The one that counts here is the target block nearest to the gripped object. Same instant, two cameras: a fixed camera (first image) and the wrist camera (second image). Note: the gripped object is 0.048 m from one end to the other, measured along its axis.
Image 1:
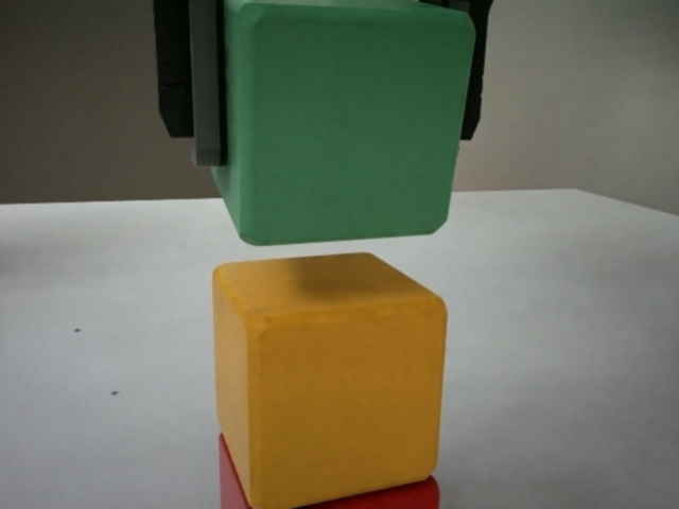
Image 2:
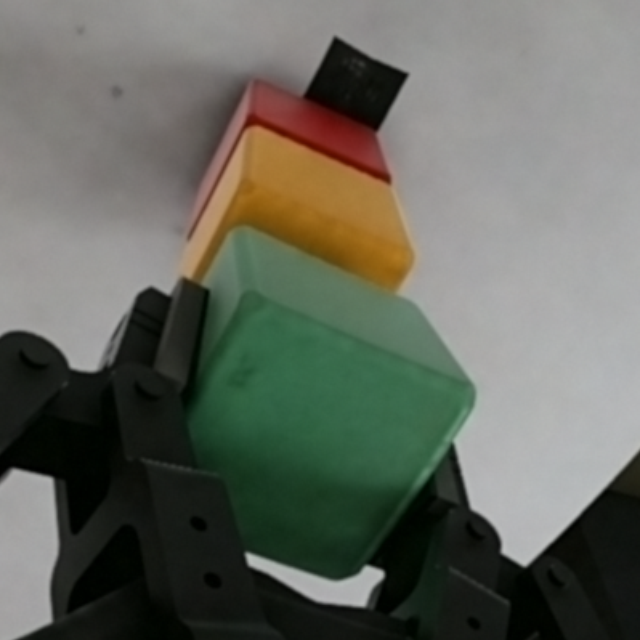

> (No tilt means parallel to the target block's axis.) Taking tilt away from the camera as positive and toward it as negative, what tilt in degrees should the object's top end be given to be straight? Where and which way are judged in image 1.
+10°

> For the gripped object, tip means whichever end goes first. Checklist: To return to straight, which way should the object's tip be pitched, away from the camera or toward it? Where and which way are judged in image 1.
The tip should be pitched 10° toward the camera.

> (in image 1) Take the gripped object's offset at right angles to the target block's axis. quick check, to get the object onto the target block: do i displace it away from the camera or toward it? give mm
toward the camera, 3.5 mm

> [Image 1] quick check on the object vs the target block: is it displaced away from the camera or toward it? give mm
away from the camera, 3.5 mm

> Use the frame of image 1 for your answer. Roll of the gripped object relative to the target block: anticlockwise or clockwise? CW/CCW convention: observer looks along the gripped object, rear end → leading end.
clockwise

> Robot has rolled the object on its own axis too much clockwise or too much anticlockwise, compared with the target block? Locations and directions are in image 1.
clockwise

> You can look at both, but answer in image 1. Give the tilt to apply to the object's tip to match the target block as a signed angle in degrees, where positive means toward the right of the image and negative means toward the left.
+3°

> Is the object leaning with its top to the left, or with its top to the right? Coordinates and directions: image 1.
Top to the right

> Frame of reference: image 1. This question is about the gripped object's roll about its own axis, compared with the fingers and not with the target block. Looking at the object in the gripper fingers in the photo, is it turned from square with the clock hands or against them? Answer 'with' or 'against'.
against
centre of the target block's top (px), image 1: [321, 278]
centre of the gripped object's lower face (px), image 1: [319, 204]
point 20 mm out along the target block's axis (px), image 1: [322, 200]
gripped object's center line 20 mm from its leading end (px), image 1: [324, 125]
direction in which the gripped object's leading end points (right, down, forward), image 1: [-0.07, 0.90, 0.43]
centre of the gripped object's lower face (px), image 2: [280, 351]
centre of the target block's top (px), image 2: [288, 300]
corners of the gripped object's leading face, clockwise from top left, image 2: [235, 218], [419, 303], [319, 466], [140, 393]
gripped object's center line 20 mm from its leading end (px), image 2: [288, 390]
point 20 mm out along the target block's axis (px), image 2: [289, 344]
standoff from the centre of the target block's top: 18.3 mm
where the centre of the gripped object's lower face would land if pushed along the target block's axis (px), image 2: [280, 311]
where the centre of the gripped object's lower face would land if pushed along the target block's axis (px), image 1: [318, 274]

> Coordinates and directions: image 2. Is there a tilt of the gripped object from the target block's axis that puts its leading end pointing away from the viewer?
yes

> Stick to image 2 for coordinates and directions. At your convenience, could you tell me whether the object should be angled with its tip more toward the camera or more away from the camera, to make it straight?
Toward
